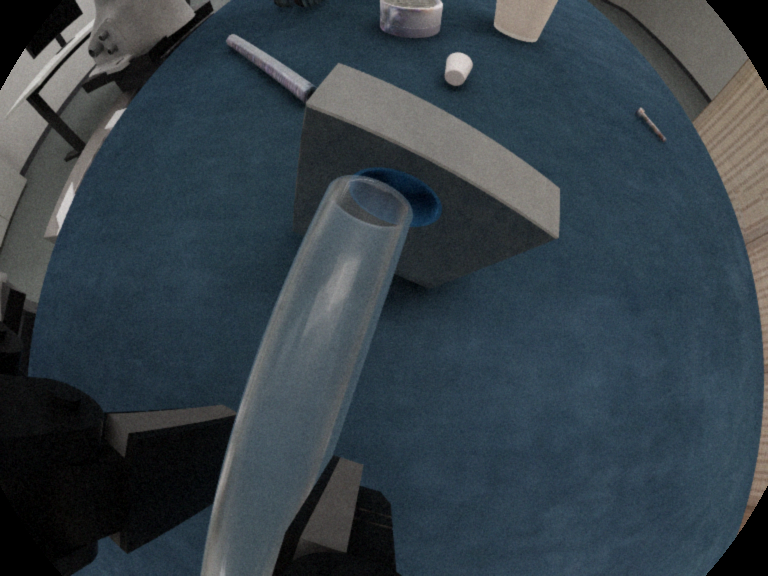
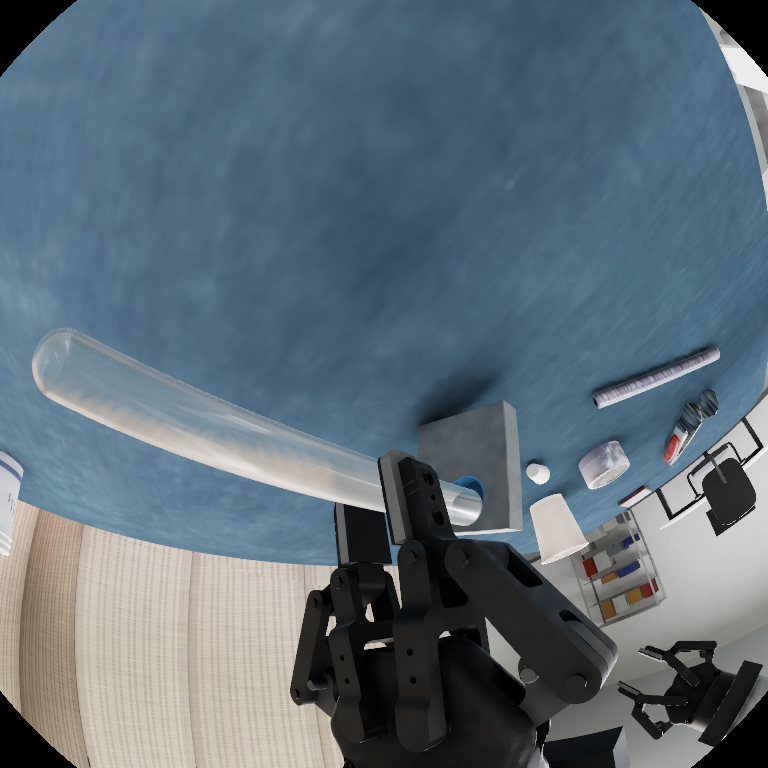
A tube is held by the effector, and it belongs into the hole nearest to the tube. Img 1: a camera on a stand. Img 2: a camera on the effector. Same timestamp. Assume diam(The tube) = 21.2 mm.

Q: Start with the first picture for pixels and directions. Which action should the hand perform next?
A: Shift the tube 5 mm right and 9 mm to the far side. Then slide it straight in.
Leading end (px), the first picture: [370, 203]
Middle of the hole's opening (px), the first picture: [394, 200]
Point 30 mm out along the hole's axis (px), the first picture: [357, 302]
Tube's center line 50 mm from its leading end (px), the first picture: [290, 416]
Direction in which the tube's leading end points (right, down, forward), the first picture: [0.31, -0.91, 0.28]
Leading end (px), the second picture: [466, 507]
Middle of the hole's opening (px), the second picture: [465, 497]
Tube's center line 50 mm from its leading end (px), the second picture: [406, 493]
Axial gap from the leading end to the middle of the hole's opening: 9 mm
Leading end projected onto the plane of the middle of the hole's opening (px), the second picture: [474, 509]
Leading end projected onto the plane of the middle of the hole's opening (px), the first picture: [381, 175]
